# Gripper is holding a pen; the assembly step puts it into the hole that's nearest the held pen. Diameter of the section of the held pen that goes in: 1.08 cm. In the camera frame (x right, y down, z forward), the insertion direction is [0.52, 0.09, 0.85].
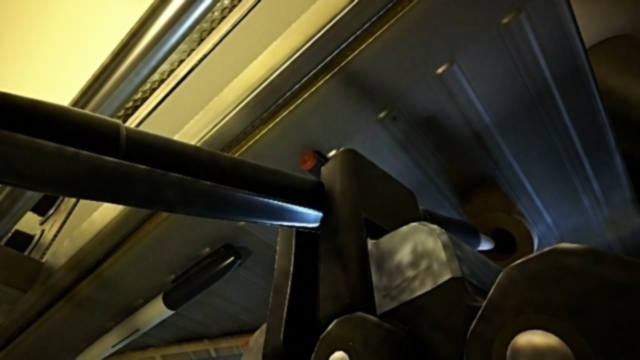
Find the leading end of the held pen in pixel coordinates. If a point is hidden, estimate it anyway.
[490, 244]

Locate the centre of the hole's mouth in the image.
[497, 244]

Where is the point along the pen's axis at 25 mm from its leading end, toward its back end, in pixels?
[456, 236]

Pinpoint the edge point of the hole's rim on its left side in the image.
[479, 243]

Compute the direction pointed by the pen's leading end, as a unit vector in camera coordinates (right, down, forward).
[0.71, 0.20, 0.67]

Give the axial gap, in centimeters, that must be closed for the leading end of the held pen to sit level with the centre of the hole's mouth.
Hard to tell from nearly end-on: roughly 0.00 to 1.20 cm. A look from the side would help.

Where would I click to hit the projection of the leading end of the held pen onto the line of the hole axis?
[496, 244]

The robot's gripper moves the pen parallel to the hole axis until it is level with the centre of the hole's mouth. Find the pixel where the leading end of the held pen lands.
[492, 243]

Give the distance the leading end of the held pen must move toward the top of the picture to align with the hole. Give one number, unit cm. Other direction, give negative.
-0.02

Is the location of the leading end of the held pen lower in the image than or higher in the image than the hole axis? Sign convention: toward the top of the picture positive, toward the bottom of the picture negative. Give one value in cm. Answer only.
+0.02

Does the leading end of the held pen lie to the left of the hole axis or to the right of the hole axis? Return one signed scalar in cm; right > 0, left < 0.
-0.17

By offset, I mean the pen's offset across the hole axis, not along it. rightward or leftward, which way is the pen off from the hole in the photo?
leftward

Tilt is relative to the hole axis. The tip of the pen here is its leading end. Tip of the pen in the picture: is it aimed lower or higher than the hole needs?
lower

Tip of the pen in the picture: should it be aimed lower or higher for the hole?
higher

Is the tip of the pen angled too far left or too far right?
Too far right
